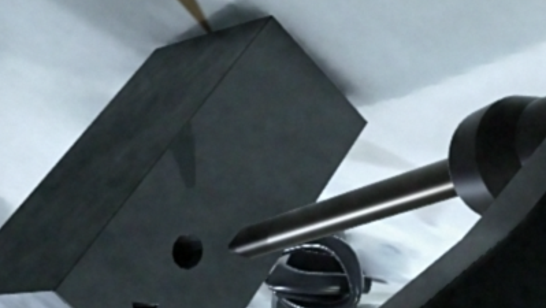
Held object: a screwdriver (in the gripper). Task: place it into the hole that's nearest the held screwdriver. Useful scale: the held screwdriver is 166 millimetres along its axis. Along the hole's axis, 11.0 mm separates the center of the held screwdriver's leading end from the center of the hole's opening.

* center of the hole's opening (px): (187, 251)
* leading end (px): (232, 247)
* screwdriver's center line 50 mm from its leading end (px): (376, 200)
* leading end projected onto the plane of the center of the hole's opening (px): (198, 250)
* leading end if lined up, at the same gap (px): (221, 247)
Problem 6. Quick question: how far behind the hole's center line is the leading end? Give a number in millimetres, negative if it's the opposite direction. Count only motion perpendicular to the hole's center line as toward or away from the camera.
+2.4
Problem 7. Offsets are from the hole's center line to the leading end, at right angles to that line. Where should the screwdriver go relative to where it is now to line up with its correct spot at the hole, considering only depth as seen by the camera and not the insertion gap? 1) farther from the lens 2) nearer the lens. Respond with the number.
2
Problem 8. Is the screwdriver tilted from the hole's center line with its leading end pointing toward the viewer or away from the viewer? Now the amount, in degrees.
away, 9°
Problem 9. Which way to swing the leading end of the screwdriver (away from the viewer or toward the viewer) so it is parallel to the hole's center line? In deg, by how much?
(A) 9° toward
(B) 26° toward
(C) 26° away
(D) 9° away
A
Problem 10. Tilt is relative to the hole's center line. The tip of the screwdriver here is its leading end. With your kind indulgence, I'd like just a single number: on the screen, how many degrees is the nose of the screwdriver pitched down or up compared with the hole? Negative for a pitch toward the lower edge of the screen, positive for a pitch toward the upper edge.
-5°
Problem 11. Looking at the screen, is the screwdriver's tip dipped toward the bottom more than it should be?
Yes
